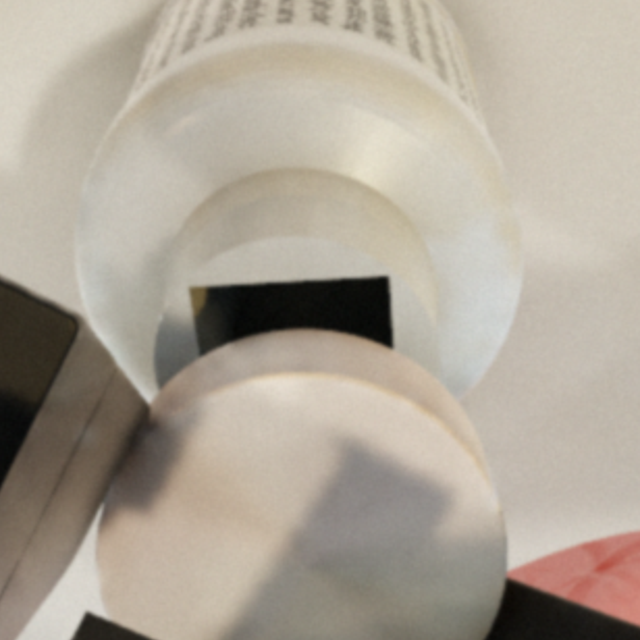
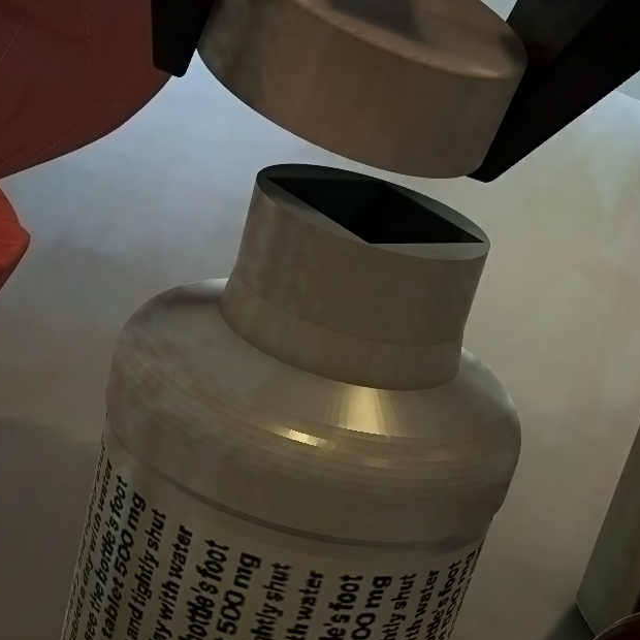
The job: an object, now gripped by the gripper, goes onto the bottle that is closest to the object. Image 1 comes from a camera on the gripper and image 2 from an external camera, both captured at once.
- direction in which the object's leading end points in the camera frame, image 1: [-0.10, -0.38, 0.92]
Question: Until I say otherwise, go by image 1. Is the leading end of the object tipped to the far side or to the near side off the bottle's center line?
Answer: far side
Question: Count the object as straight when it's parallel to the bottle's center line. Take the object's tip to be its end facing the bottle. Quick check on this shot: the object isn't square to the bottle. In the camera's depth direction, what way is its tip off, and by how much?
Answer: Away from the camera, 10.7°
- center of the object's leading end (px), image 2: (345, 93)
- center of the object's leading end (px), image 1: (307, 507)
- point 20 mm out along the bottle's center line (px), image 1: (294, 468)
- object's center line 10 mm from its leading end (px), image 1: (306, 549)
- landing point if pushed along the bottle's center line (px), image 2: (323, 178)
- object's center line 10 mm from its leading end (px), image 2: (373, 22)
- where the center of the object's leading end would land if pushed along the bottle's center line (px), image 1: (309, 450)
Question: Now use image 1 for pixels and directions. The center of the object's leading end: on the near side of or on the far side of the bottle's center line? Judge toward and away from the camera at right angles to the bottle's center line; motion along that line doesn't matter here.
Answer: far side
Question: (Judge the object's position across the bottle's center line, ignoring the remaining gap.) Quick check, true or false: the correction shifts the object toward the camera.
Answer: True
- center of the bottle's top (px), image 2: (375, 209)
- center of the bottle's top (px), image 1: (298, 369)
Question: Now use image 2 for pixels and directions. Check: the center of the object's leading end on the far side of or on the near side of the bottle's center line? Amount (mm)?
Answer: far side, 7 mm
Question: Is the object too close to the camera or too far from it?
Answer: Too far
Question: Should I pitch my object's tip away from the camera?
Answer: No.
